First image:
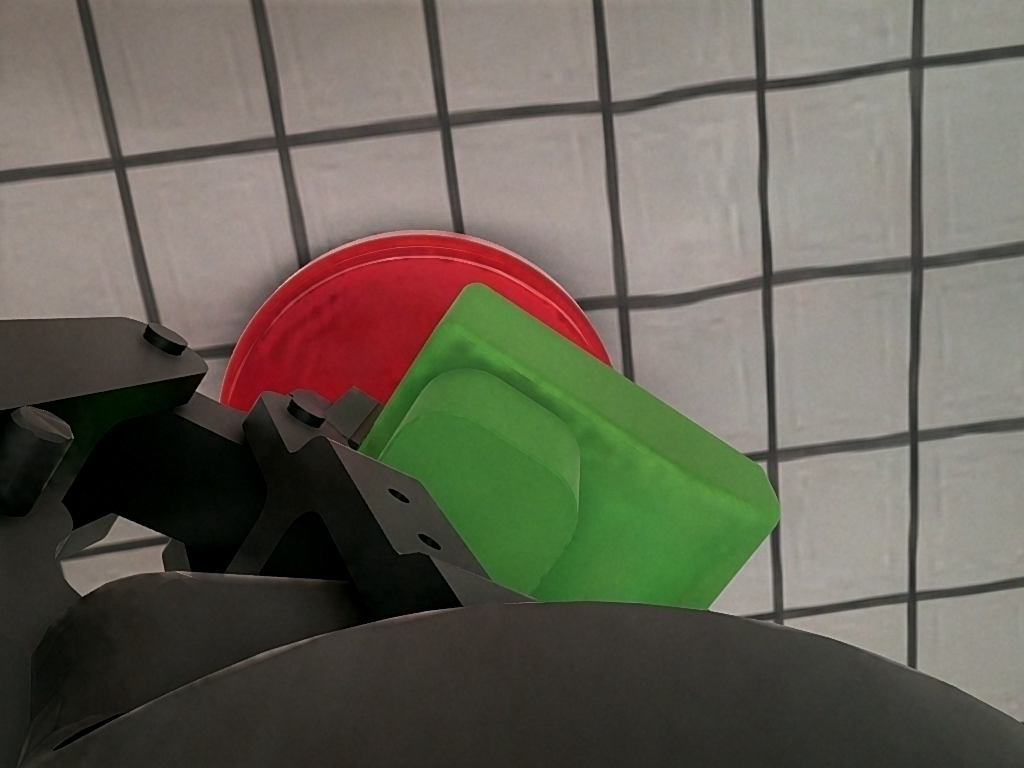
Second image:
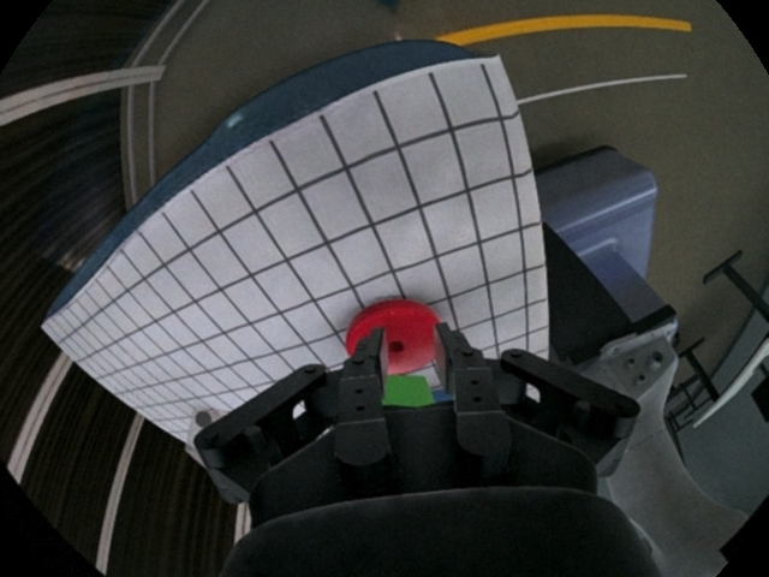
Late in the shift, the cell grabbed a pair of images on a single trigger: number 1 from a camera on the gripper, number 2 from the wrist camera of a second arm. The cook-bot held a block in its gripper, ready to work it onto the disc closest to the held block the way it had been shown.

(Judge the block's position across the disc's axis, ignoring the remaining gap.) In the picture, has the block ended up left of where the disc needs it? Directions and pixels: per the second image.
Yes
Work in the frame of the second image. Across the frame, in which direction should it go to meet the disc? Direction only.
right
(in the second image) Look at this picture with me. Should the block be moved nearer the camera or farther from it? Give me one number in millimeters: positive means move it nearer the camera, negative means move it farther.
+7.3 mm
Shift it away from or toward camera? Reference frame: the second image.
Toward
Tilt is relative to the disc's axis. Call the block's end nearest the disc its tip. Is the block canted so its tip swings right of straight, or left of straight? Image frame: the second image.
Left
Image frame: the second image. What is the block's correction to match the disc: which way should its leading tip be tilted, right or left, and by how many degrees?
Right, 8 degrees
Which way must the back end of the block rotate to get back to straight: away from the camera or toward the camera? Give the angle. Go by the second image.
Away from the camera, 2°
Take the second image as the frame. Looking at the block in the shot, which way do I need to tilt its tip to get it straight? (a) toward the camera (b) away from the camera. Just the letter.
a
